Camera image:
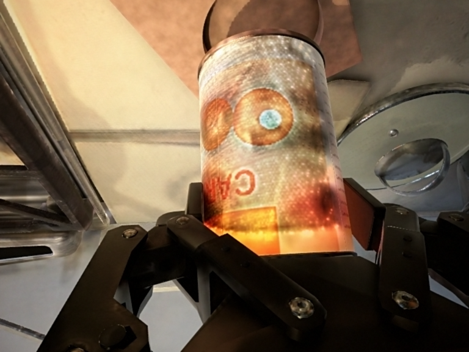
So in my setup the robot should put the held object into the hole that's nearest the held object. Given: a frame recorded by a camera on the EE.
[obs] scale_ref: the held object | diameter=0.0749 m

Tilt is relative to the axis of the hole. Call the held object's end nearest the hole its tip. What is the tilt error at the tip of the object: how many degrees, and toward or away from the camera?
17° toward the camera
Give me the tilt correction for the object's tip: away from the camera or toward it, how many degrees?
Away from the camera, 17°
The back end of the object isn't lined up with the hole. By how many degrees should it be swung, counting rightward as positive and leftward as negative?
+6°
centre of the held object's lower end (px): x=260, y=75
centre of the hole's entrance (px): x=262, y=39
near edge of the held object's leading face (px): x=246, y=30
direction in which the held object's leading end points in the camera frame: [-0.05, -0.96, 0.29]
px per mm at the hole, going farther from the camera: 1.4
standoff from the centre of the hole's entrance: 35.4 mm
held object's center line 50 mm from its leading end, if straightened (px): x=273, y=137
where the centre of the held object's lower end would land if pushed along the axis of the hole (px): x=253, y=41
